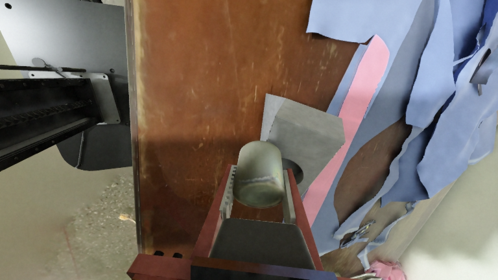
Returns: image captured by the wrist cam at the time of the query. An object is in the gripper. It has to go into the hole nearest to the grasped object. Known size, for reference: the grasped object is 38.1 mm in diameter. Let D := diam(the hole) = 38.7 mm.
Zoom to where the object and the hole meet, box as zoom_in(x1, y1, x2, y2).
zoom_in(180, 70, 340, 230)
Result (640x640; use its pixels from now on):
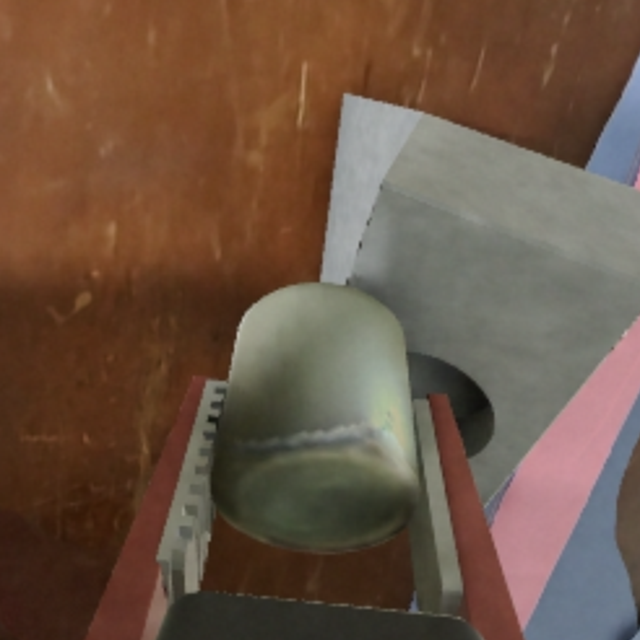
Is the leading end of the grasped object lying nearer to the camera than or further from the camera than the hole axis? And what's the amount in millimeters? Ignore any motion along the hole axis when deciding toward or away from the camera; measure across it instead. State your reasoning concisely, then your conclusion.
Leading end at (320, 342), hole at (415, 410)
Gap along the axis ≈ 11.1 mm
Pushed straight in, it lands at (335, 314)
Its miss has a component of 56.9 px nearer to the camera
Scale that way ≈ 2.87 px/mm
Offset = 56.9 / 2.87 = 19.8 mm
=> Nearer, 19.8 mm
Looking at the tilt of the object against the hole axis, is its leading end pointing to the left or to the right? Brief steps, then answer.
Leading end at (320, 342)
30 mm back along its center line: (314, 452)
If it were straight, that would be at (268, 437)
The difference has a component of 48.2 px to the right
At about 5.2 px/mm, that's 48.2 / 5.2 = 9.3 mm
Its tail end leans asin(9.3 / 30) = 18° that way, so its leading end points to the left
=> Left
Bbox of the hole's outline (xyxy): [342, 351, 495, 463]
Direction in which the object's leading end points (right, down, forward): [0.09, -0.63, 0.77]
